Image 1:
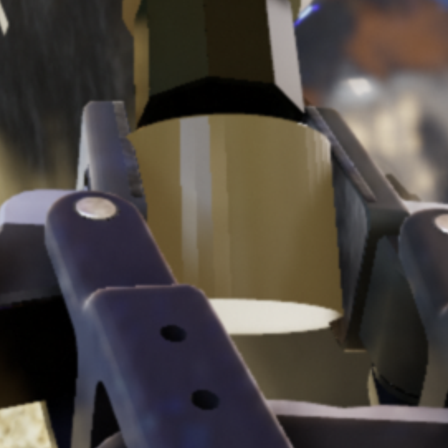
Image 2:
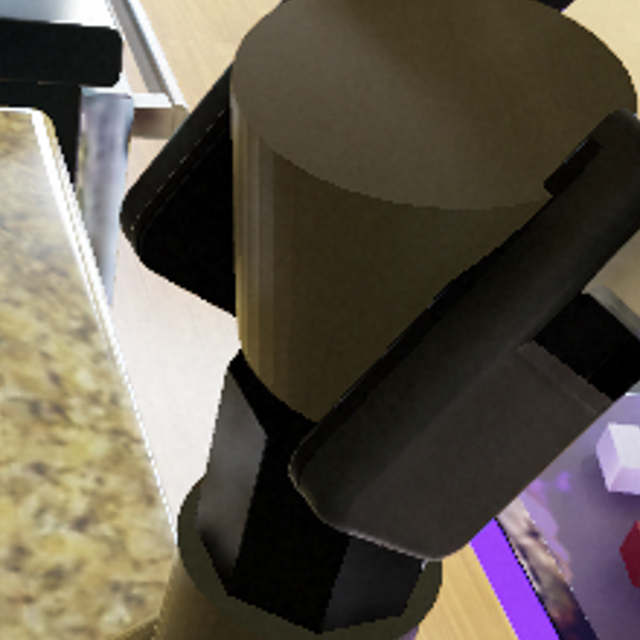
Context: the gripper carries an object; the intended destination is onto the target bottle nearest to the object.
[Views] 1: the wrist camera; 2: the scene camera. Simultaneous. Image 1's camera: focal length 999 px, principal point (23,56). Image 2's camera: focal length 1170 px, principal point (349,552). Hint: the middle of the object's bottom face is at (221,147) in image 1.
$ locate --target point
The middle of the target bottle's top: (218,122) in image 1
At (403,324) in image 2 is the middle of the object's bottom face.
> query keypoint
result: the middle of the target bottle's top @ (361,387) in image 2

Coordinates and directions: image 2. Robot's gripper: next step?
Swing the object's rear end 8° right and 9° away from the camera, pivoting on its leading end. Move the object 0.20 cm left and 0.28 cm towards the camera. Then push it straight on.
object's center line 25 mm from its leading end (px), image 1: (227,314)
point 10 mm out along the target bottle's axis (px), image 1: (222,178)
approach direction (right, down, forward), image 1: [0.05, -0.82, 0.58]
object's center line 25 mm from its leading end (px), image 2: (434,86)
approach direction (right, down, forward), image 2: [-0.23, 0.67, 0.70]
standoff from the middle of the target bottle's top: 0.66 cm
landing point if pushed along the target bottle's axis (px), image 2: (386,377)
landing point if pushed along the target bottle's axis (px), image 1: (218,111)
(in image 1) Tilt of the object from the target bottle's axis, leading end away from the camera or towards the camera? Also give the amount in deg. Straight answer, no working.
towards, 12°
